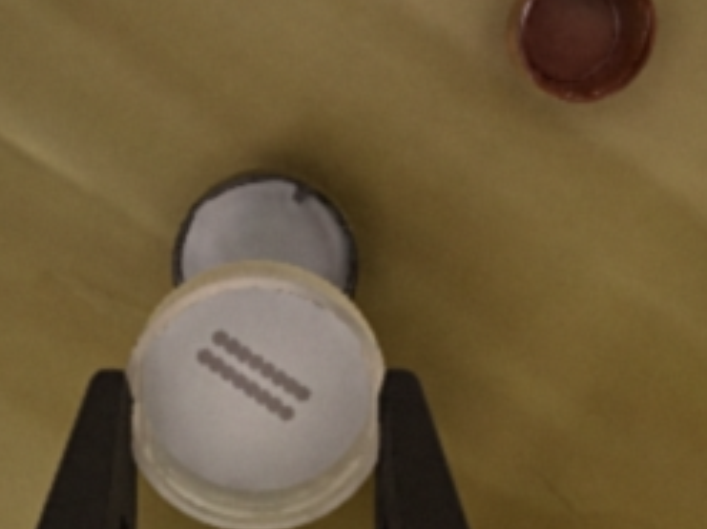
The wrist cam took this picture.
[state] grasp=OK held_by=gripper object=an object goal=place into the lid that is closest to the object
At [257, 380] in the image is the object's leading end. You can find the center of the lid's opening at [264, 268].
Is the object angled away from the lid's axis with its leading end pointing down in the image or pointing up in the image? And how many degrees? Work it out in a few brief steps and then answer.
Leading end at [257, 380]
10 mm back along its center line: [255, 406]
If it were straight, that would be at [254, 406]
The difference has a component of 0.0 px up in the image
At about 8.4 px/mm, that's 0.0 / 8.4 = 0.0 mm
Its rear end leans asin(0.0 / 10) = 0° that way
Final answer: 0°
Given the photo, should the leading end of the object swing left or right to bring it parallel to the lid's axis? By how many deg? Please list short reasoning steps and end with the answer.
Leading end at [257, 380]
10 mm back along its center line: [255, 406]
If it were straight, that would be at [254, 406]
The difference has a component of 0.5 px right
At about 8.86 px/mm, that's 0.5 / 8.86 = 0.1 mm
Its rear end leans asin(0.1 / 10) = 1° that way, so its leading end points left
Final answer: Right, 1°
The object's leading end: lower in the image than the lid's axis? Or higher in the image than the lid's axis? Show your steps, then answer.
Leading end at [257, 380], lid at [264, 268]
Gap along the axis ≈ 131.0 mm
Pushed straight in, it lands at [271, 211]
Its miss has a component of 57.6 px up in the image
Scale that way ≈ 4.33 px/mm
Offset = 57.6 / 4.33 = 13.3 mm
Final answer: Higher
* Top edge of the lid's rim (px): [265, 178]
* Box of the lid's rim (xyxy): [176, 179, 353, 353]
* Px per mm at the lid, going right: 4.3
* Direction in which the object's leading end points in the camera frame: [0.03, -0.30, 0.95]
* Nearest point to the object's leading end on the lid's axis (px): [246, 482]
